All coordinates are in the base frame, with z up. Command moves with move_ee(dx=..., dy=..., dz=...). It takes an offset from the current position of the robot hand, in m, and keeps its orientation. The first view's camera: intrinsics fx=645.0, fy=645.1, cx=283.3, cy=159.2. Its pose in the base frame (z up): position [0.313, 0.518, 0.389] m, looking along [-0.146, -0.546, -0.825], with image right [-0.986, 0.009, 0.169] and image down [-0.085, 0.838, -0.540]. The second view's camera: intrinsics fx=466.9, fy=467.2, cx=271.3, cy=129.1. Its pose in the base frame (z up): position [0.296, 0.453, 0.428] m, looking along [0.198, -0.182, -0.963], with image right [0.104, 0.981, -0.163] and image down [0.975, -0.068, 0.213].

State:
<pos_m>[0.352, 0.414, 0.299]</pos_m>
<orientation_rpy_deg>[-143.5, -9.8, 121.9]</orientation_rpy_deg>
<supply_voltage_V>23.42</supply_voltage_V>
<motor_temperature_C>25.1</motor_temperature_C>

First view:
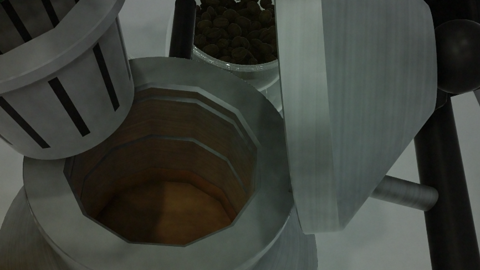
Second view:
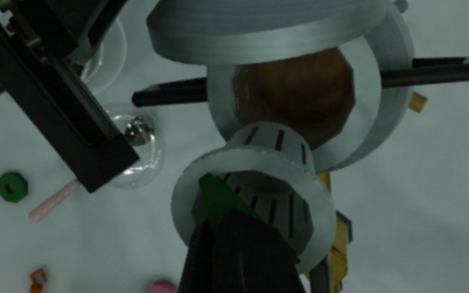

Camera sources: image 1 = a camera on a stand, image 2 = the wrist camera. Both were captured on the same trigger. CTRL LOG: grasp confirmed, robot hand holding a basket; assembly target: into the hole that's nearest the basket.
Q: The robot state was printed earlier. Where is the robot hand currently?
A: [0.352, 0.414, 0.299]
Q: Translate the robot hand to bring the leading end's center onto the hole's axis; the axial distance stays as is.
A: move_ee(dx=-0.025, dy=0.011, dz=0.000)
